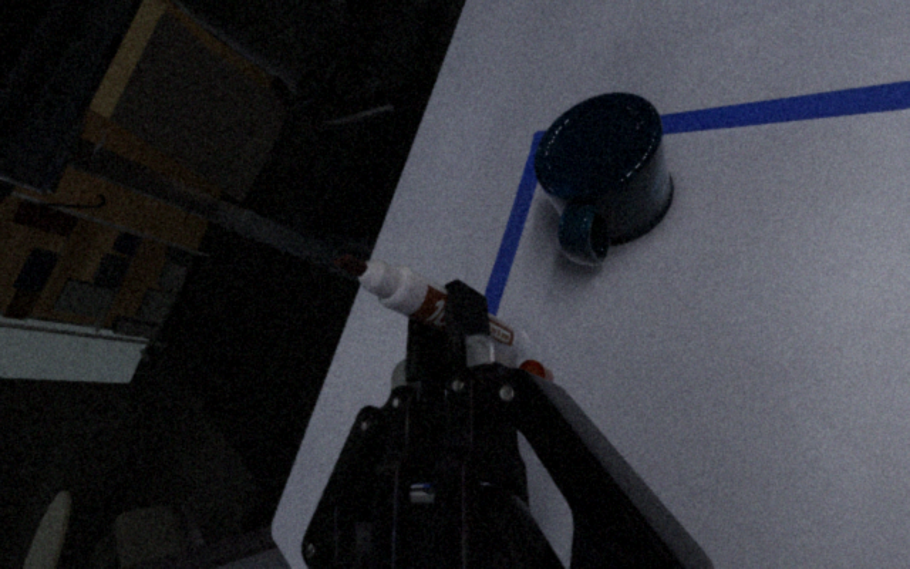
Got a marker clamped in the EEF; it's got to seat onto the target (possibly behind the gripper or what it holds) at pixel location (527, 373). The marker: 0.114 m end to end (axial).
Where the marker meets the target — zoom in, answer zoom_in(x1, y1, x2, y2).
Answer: zoom_in(450, 280, 600, 430)
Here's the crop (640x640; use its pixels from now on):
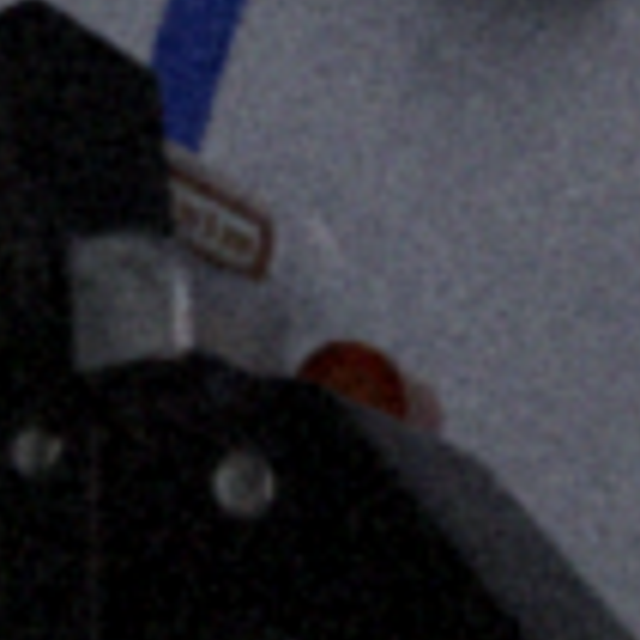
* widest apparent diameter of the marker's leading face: 138 px
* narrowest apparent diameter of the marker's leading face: 117 px
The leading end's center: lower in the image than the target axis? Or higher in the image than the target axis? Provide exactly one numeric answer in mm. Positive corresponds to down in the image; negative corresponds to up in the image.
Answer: -14
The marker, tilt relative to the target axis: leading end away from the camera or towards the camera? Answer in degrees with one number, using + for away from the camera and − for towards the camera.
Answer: -7
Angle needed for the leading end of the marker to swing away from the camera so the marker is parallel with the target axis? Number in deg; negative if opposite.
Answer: 7
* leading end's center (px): (283, 281)
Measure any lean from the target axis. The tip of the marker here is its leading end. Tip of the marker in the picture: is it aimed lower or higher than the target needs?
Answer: lower
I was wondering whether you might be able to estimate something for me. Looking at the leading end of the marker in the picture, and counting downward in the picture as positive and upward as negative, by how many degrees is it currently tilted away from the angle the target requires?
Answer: +4°
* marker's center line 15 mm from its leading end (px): (222, 250)
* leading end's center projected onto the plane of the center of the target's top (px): (364, 310)
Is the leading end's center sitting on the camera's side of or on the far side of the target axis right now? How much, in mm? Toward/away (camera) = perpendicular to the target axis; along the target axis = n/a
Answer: 2 mm to the camera's side
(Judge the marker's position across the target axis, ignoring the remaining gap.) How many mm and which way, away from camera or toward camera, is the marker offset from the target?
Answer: 2 mm toward the camera.
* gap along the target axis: 28 mm
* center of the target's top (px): (331, 401)
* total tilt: 8°
